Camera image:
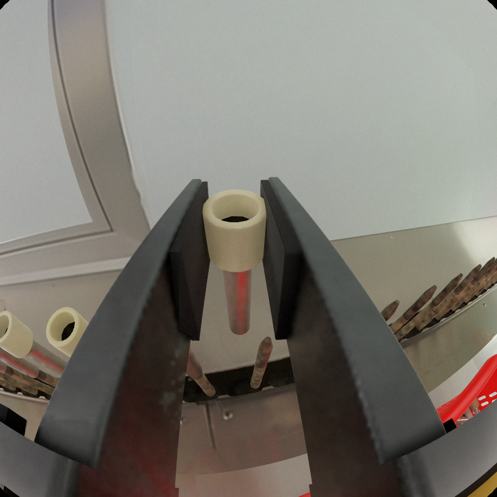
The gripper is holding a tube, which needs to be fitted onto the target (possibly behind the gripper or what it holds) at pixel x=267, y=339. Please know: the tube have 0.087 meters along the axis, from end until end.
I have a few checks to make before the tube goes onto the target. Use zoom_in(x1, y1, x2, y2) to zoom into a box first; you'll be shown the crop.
zoom_in(180, 260, 280, 360)
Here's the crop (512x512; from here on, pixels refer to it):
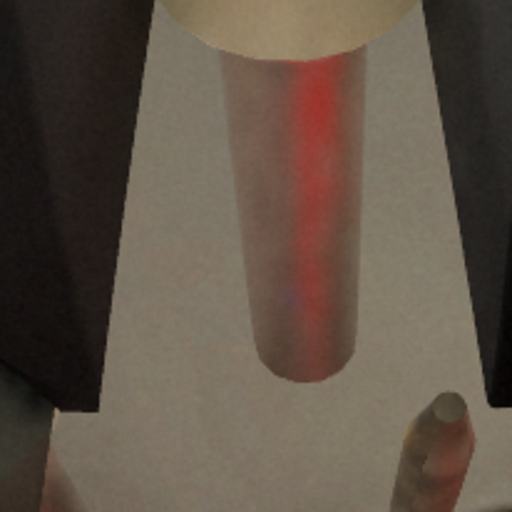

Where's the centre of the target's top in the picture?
[449, 406]

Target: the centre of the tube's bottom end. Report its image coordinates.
[305, 336]

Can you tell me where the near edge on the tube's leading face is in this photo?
[298, 383]

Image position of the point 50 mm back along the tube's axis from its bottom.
[294, 79]

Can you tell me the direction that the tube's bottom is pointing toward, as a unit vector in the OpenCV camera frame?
[-0.01, 0.70, 0.72]

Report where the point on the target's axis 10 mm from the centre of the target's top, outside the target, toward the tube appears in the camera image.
[458, 373]

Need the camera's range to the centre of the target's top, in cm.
14.4 cm

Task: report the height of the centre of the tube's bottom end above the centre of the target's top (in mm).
1.3 mm

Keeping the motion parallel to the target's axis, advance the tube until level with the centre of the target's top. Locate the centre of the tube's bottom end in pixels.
[305, 341]

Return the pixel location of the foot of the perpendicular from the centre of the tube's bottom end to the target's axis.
[450, 402]

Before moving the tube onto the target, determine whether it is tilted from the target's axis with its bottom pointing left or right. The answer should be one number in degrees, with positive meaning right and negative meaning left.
1

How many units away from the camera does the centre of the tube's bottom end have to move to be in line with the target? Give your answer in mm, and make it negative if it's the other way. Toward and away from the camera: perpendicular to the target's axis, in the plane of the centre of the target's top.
-6.3

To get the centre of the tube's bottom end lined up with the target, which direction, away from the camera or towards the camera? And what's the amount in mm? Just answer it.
towards, 6.3 mm

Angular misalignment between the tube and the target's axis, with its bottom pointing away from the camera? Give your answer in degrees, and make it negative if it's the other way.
-1
